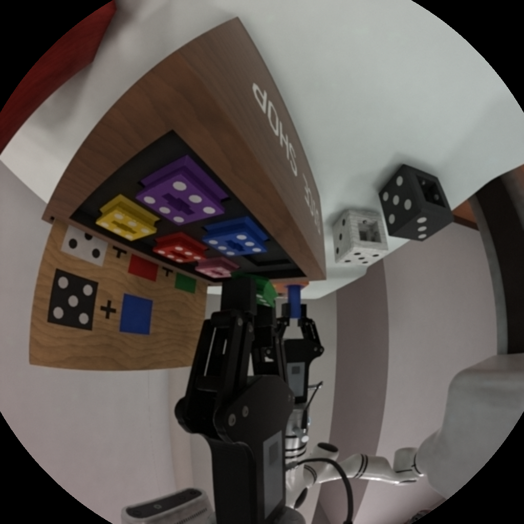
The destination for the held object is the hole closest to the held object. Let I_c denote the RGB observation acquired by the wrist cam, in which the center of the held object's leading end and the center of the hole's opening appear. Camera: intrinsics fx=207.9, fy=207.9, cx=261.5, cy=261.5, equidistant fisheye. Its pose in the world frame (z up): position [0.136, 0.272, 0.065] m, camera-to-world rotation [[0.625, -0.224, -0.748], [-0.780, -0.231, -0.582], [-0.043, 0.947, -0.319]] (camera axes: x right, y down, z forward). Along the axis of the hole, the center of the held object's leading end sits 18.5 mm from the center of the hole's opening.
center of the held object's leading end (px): (256, 281)
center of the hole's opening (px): (267, 259)
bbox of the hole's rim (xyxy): [239, 249, 292, 266]
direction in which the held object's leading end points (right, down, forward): [0.32, -0.87, 0.38]
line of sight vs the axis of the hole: 71 degrees
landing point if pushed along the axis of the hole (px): (258, 254)
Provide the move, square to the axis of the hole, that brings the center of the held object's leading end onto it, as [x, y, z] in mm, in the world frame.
[-2.9, -10.3, 0.0]
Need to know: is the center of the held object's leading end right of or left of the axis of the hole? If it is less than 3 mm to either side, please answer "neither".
left
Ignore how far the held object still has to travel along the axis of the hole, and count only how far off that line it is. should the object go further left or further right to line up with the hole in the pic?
further right
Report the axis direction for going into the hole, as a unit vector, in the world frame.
[0.00, 0.00, -1.00]
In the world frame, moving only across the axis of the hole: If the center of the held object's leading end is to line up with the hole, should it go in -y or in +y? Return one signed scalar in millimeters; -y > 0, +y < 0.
+10.3
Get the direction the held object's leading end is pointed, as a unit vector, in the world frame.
[0.11, -0.27, -0.96]
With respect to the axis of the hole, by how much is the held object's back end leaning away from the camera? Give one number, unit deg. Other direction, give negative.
-5
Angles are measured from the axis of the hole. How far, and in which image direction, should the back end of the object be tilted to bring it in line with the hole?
16° to the right
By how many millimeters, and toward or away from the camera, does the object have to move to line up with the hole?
8.6 mm away from the camera.
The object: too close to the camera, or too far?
Too close
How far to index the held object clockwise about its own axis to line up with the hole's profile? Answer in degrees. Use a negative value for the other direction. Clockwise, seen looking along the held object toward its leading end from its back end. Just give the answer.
-5
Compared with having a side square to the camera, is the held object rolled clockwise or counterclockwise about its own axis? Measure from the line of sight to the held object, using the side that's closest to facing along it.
counterclockwise
